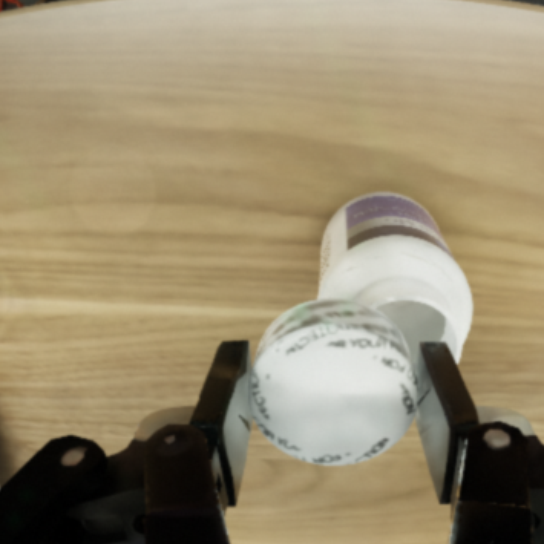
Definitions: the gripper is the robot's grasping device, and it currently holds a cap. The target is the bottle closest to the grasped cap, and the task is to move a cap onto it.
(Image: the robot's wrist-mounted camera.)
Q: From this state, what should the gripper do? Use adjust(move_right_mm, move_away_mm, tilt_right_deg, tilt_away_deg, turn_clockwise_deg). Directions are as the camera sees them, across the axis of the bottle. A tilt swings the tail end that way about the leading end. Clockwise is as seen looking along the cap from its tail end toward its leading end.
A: adjust(18.3, -0.7, 0, 0, 0)
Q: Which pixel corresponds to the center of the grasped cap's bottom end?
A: x=333, y=365
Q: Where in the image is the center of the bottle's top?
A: x=403, y=350
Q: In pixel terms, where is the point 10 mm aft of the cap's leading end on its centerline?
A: x=333, y=386
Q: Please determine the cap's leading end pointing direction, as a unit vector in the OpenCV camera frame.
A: [-0.10, -0.45, 0.89]
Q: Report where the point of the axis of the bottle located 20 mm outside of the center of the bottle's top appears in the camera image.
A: x=412, y=392
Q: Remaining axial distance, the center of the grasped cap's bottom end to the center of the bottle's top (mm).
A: 2.9 mm
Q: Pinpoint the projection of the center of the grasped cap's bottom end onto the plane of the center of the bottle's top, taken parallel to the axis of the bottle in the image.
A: x=333, y=359
